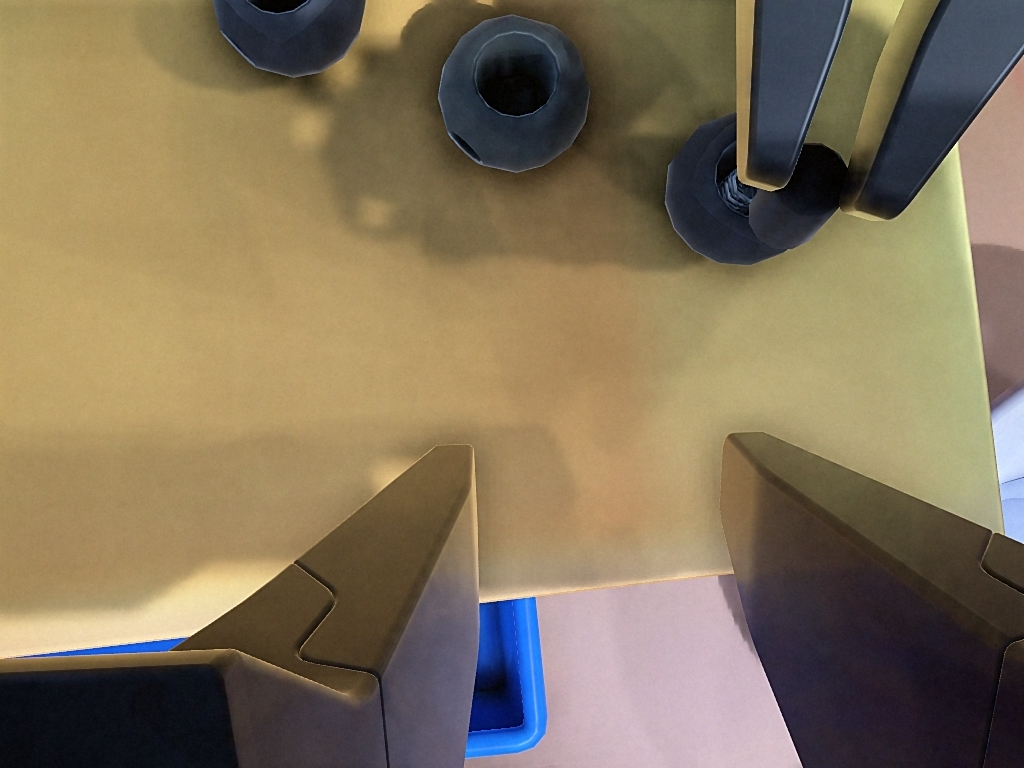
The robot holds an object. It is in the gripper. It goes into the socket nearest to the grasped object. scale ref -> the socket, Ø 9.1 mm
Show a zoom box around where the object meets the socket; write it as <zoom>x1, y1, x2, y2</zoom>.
<zoom>590, 90, 920, 420</zoom>
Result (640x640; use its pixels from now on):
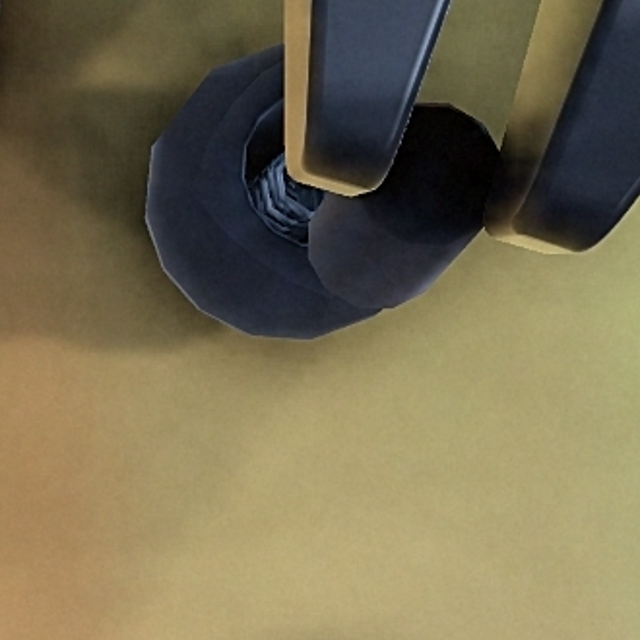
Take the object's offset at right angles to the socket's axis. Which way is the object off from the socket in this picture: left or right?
right
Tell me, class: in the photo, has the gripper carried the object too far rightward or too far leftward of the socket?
It has carried it too far rightward.
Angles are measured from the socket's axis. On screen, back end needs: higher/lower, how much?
Lower, 7°
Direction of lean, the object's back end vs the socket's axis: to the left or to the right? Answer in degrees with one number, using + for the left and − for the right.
4
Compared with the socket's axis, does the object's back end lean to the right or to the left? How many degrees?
4° left
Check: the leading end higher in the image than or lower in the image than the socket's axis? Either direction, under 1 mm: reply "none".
lower
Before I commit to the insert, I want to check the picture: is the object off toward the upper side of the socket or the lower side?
It's off toward the lower side in the picture.
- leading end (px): (373, 246)
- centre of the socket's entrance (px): (323, 166)
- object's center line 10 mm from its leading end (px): (417, 187)
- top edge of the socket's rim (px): (322, 88)
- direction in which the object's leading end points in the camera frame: [0.03, 0.14, 0.99]
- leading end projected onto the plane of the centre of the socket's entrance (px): (359, 254)
